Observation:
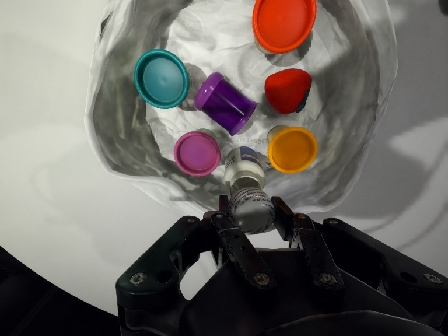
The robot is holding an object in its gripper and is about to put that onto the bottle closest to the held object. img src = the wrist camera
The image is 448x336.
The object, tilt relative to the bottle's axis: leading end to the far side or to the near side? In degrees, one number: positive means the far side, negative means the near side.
0
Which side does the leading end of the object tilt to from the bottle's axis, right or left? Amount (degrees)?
4° left
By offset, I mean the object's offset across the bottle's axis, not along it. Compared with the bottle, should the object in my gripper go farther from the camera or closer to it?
It should go closer to the camera.
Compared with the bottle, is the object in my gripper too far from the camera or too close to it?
It's too far from the camera.
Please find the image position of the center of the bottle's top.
[245, 190]
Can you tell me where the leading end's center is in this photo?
[248, 204]
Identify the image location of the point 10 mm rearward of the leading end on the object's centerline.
[250, 211]
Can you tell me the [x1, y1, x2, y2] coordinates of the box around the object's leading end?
[228, 186, 268, 221]
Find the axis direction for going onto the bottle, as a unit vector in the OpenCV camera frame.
[0.04, -0.39, 0.92]
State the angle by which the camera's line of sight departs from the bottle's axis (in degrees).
30
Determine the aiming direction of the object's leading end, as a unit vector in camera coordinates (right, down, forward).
[-0.03, -0.37, 0.93]
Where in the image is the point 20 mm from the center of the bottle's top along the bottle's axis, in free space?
[247, 202]
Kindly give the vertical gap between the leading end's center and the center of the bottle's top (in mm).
17
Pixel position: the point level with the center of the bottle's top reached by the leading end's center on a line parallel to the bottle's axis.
[247, 194]
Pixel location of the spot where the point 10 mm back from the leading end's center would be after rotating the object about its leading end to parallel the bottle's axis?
[249, 211]
